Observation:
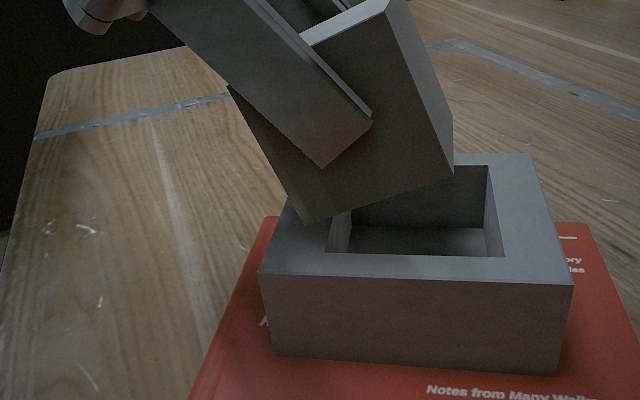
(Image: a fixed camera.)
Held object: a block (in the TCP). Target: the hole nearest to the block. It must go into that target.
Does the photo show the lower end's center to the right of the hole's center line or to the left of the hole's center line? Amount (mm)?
10.9 mm left

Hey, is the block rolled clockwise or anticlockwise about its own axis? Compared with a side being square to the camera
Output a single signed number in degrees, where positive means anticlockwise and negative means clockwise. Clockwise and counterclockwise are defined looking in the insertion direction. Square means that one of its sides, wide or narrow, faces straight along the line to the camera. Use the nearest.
-16.1

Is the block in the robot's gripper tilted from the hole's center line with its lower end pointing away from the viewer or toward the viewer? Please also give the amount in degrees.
6.6° toward

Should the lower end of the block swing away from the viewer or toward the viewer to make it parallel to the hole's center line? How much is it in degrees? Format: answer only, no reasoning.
6.6° away

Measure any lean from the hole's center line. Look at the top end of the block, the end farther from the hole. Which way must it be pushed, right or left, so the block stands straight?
Right

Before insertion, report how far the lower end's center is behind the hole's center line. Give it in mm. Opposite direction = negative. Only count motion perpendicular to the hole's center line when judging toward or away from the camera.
5.0

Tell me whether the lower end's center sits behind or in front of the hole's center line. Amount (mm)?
5.0 mm behind

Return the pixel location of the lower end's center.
x=383, y=167

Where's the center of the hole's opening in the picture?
x=413, y=204

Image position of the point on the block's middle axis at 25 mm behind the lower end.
x=355, y=108

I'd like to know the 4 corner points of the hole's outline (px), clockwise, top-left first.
x=346, y=165, x=488, y=165, x=505, y=257, x=324, y=252

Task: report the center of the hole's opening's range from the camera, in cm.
20.1 cm

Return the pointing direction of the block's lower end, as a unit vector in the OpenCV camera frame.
[0.44, 0.82, 0.36]

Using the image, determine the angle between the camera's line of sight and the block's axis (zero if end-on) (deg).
69.1

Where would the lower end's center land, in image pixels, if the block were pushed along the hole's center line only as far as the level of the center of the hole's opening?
x=384, y=198
